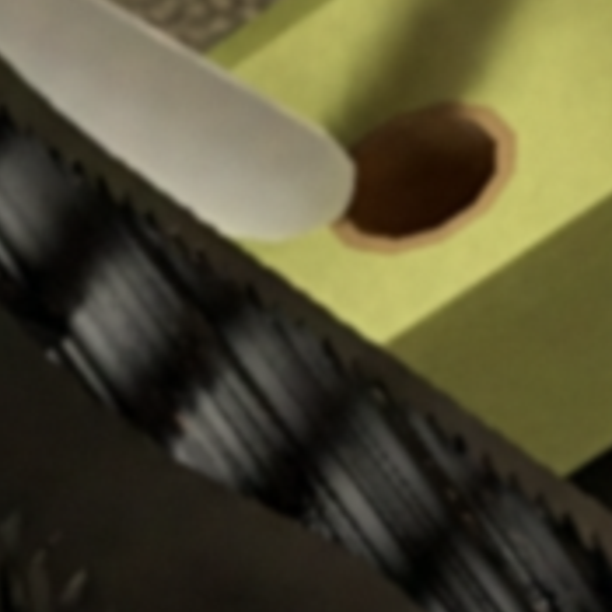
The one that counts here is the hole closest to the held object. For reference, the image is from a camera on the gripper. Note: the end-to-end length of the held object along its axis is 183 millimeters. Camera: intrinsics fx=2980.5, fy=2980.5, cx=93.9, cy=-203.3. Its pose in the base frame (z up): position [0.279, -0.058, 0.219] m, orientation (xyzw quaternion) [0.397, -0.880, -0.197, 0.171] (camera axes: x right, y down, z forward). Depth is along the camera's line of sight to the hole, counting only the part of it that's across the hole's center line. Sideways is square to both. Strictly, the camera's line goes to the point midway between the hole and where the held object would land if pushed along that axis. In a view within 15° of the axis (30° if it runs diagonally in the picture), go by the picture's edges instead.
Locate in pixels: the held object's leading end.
(320, 207)
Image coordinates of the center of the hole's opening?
(418, 178)
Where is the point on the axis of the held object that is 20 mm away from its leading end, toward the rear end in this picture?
(172, 132)
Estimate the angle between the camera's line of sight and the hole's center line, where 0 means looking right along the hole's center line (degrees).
25 degrees
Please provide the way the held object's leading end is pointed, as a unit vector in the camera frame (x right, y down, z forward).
[0.48, 0.33, 0.81]
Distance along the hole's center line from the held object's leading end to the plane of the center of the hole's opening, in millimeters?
2.6 mm
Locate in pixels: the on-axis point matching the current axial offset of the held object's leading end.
(402, 169)
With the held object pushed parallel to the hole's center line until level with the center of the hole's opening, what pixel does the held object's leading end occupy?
(337, 216)
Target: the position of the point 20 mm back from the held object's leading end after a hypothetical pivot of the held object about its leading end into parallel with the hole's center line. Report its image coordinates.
(175, 138)
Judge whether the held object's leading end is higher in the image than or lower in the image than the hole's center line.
Lower
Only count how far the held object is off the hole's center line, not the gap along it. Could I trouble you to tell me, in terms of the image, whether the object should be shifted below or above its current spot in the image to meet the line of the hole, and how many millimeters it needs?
Above, 4.4 mm
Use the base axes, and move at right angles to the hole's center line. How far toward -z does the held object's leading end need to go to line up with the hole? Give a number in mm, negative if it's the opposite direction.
-1.0
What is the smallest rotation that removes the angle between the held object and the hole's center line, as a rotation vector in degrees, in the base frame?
[0, -1, 0]
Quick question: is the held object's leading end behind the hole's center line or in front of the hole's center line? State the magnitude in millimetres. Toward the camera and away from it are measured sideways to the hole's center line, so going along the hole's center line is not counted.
Behind, 3.9 mm
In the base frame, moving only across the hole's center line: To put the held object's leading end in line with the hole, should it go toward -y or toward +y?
-y
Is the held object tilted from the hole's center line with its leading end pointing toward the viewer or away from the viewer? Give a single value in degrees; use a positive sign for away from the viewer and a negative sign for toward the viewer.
-1
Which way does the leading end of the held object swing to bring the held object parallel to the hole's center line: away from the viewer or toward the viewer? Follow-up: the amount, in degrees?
Away, 1 degree
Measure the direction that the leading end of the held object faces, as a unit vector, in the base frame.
[-0.88, 0.00, -0.47]
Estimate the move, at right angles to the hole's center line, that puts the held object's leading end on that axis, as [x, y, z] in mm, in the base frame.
[-0.6, -5.8, 1.0]
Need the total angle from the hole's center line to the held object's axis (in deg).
1 degree
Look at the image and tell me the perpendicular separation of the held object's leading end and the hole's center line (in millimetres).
5.9 mm
